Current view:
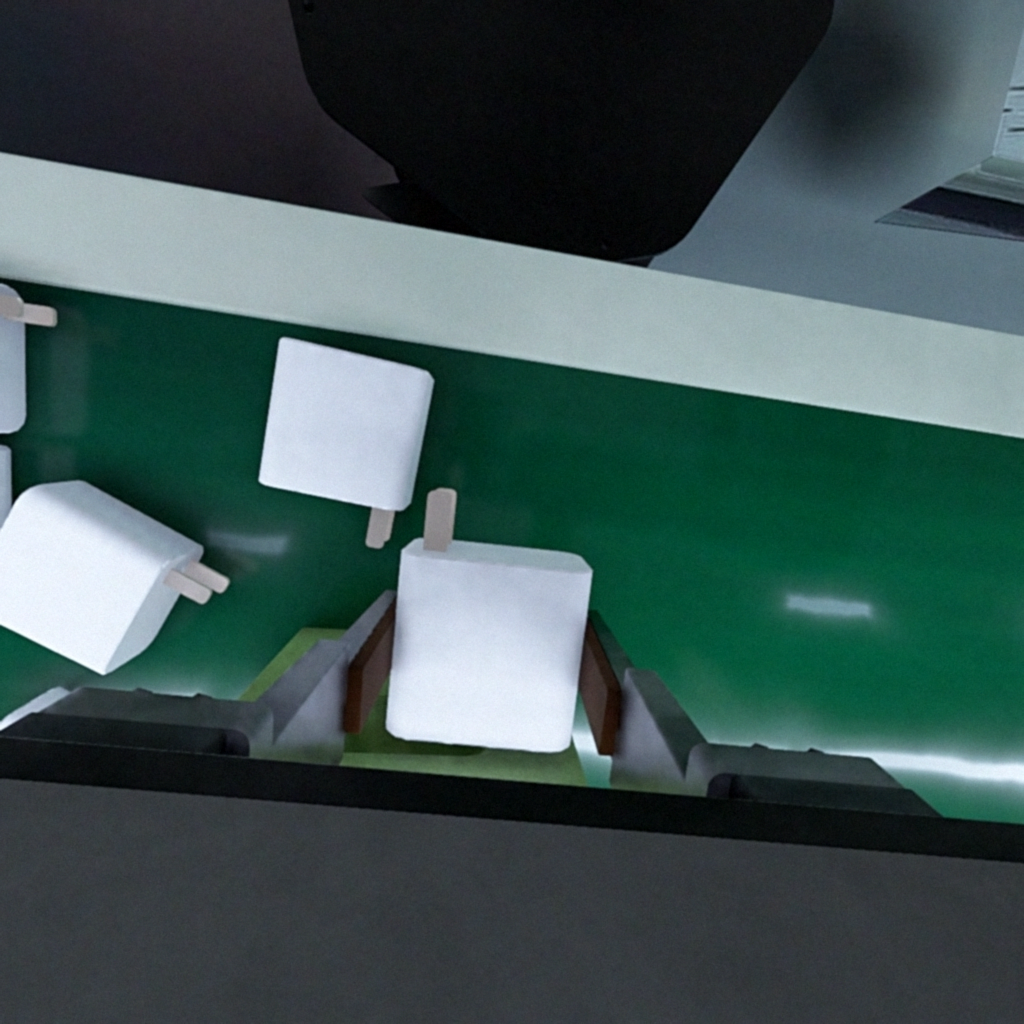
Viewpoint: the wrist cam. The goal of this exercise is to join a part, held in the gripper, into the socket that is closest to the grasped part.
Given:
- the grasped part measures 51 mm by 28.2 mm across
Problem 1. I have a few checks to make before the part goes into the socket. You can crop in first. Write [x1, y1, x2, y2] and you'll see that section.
[150, 410, 720, 980]
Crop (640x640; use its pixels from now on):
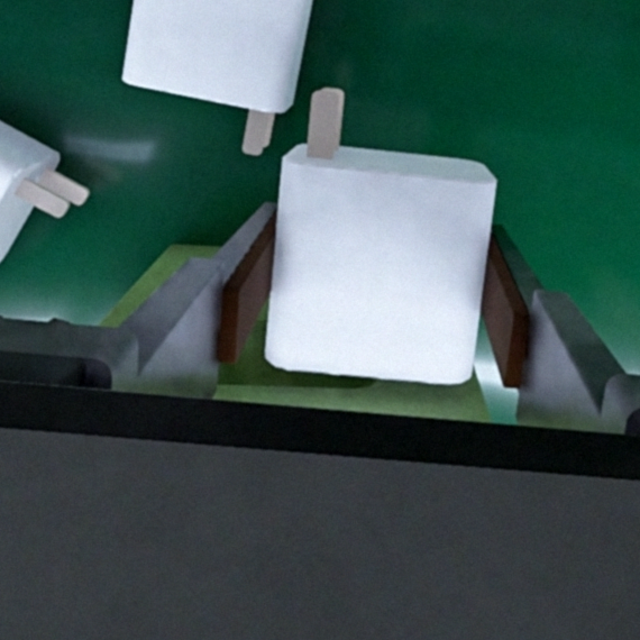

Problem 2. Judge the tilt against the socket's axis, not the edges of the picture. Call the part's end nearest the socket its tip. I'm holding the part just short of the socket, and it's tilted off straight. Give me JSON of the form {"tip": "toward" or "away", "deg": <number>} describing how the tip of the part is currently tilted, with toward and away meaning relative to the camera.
{"tip": "toward", "deg": 3}

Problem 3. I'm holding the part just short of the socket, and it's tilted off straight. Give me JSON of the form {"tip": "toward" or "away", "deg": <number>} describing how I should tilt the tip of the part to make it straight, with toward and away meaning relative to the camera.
{"tip": "away", "deg": 3}

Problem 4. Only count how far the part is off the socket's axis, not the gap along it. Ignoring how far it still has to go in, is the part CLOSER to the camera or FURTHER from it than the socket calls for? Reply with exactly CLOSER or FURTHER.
CLOSER

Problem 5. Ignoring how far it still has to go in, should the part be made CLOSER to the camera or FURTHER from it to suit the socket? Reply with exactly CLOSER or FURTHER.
FURTHER

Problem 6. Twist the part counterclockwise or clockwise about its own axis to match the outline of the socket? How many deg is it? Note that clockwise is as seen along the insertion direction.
3° counterclockwise

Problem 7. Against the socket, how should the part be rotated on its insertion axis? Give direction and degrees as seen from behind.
Anticlockwise 3°

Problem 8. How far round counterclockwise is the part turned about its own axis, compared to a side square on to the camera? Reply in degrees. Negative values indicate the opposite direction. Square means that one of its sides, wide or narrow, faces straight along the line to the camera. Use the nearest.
1

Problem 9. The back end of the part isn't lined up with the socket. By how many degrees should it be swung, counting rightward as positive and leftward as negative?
-2°
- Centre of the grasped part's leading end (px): (370, 348)
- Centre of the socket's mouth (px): (282, 350)
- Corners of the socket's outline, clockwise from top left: (197, 317), (380, 325), (382, 389), (159, 382)
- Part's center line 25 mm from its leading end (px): (380, 255)
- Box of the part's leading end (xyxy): [266, 316, 471, 386]
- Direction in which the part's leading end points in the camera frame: [-0.11, 0.99, 0.09]
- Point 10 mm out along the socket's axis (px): (284, 314)
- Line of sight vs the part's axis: 61°
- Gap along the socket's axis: 3 mm
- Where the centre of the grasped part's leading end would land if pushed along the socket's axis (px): (369, 358)
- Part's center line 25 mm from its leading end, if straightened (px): (377, 256)
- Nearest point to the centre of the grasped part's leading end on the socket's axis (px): (282, 339)
